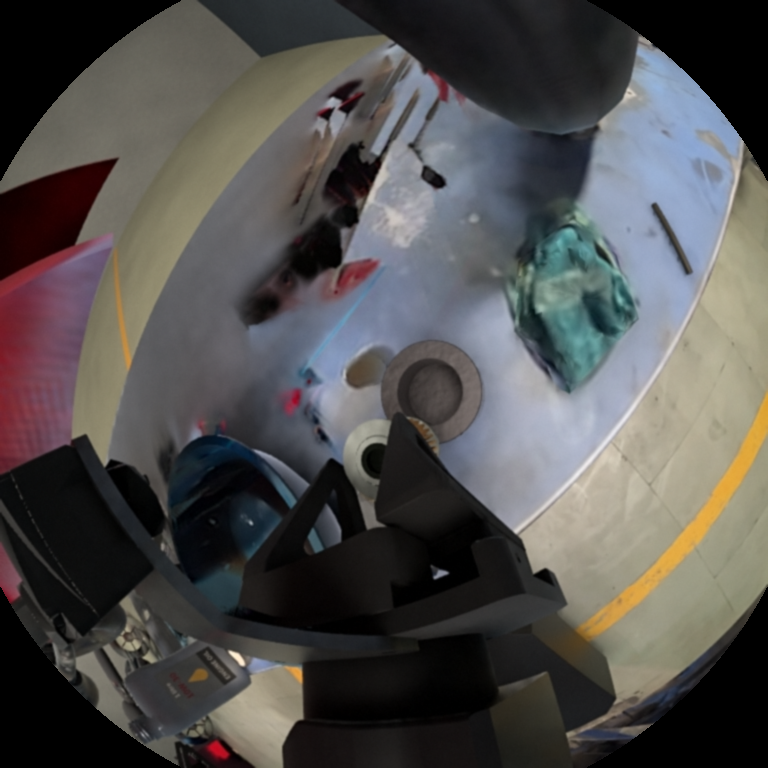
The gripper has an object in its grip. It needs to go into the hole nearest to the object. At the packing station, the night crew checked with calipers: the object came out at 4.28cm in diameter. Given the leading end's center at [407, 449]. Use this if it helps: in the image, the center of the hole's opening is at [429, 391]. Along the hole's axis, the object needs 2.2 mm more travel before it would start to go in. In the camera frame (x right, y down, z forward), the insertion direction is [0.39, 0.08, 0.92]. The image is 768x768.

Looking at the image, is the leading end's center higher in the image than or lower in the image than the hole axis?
Lower
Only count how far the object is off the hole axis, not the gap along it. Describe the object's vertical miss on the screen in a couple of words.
Too far down
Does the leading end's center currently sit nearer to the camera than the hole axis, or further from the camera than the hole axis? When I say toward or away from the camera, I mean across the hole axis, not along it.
Further
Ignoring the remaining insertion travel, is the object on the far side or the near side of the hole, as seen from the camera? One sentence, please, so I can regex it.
It is on the far side.
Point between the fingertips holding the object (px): [369, 443]
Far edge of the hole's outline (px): [397, 396]
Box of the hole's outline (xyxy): [397, 358, 462, 425]
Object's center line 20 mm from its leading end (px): [397, 453]
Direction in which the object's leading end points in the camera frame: [0.38, 0.08, 0.92]
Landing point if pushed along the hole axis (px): [408, 449]
